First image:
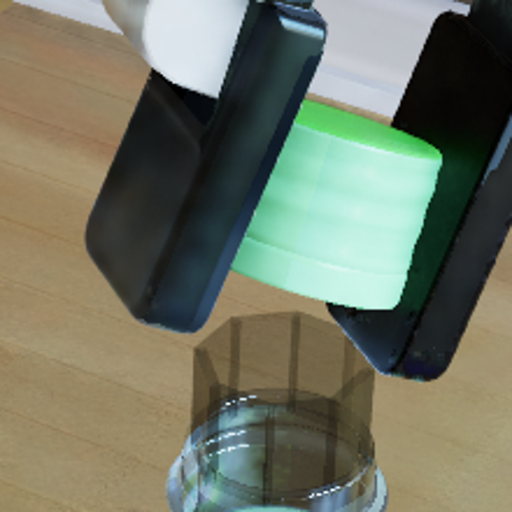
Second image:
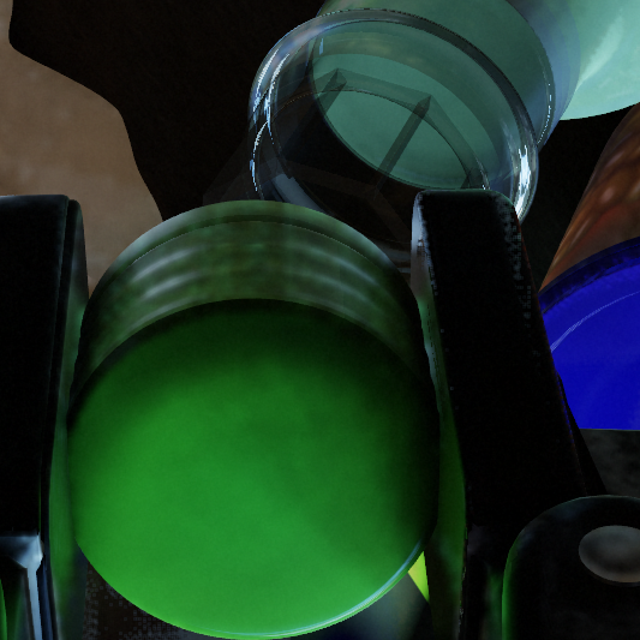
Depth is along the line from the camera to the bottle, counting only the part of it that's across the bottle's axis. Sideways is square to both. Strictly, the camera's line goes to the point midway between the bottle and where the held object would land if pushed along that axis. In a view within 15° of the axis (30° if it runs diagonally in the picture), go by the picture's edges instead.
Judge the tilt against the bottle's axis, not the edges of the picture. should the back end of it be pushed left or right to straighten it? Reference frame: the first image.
left
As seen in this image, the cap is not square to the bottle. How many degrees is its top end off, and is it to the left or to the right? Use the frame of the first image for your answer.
14 degrees, to the right
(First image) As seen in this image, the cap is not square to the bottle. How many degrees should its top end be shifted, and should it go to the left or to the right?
14 degrees, to the left
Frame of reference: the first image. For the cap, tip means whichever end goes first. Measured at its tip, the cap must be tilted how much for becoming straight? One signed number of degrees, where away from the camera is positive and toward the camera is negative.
+23°
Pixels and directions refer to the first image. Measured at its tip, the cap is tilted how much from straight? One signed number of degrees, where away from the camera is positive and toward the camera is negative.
-23°
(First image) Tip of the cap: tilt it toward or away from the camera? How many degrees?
Away, 23°
